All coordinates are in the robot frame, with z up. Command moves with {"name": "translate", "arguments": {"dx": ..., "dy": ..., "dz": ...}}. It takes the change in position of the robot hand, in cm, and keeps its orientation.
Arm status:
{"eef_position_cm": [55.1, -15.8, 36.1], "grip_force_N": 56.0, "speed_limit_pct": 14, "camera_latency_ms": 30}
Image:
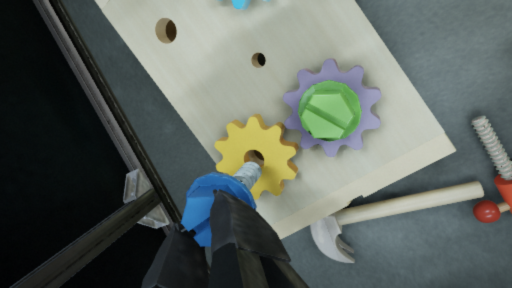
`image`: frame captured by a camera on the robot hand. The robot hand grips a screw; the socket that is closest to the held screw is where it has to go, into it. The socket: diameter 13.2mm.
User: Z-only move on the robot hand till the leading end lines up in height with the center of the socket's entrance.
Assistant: {"name": "translate", "arguments": {"dx": 0.0, "dy": 0.0, "dz": -1.7}}
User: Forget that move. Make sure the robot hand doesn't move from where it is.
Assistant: {"name": "translate", "arguments": {"dx": 0.0, "dy": 0.0, "dz": 0.0}}
